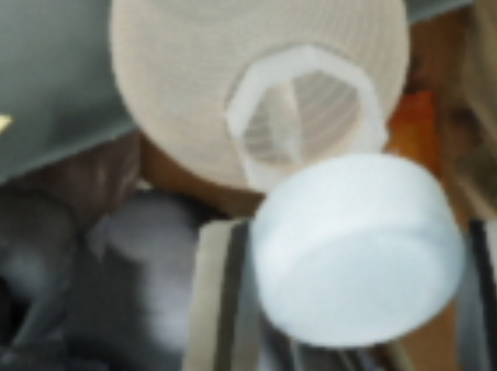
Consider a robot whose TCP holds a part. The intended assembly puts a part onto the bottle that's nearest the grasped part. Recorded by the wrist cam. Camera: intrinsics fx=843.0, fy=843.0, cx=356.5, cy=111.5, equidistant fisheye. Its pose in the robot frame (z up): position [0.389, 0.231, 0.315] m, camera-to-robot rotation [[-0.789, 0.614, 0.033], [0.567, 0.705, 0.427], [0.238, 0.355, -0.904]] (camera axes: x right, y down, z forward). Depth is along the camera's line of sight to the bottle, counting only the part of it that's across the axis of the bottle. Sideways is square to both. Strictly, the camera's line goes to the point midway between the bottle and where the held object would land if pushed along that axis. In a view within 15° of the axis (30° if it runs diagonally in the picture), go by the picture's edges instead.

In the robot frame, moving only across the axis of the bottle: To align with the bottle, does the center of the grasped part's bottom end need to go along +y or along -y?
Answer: -y
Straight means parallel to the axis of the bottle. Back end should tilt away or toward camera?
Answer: toward
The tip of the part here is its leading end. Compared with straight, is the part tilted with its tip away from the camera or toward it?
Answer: It's tilted with its tip toward the camera.
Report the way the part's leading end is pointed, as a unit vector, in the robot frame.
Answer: [-0.19, -0.26, -0.95]
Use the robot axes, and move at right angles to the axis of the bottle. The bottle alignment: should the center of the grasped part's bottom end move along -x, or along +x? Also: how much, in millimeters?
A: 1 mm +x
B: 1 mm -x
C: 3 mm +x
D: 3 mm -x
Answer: D
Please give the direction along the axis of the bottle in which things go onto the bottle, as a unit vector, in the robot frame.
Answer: [0.00, 0.00, -1.00]
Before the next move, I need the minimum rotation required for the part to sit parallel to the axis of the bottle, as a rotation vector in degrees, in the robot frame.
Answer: [15, -11, 0]
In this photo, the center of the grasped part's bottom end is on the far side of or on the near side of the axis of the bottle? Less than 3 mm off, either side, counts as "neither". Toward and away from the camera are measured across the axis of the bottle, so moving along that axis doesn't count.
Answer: far side
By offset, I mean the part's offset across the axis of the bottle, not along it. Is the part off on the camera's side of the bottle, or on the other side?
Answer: the other side
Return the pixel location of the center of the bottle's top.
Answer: (311, 137)
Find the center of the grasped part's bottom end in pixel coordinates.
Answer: (349, 225)
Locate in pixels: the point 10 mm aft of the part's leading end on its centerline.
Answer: (363, 276)
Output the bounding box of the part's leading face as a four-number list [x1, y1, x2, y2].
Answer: [249, 151, 444, 287]
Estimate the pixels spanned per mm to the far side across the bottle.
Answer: 5.9
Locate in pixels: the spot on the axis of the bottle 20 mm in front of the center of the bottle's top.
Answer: (340, 195)
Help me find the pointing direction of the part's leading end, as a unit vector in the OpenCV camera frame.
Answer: [-0.22, -0.64, 0.74]
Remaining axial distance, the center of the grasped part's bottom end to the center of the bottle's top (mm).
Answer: 9 mm
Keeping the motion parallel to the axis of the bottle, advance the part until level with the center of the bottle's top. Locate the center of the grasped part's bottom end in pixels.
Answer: (336, 199)
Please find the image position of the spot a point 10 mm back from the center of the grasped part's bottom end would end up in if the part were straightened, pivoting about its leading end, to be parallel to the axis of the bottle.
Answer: (365, 258)
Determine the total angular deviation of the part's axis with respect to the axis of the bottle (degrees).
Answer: 19°
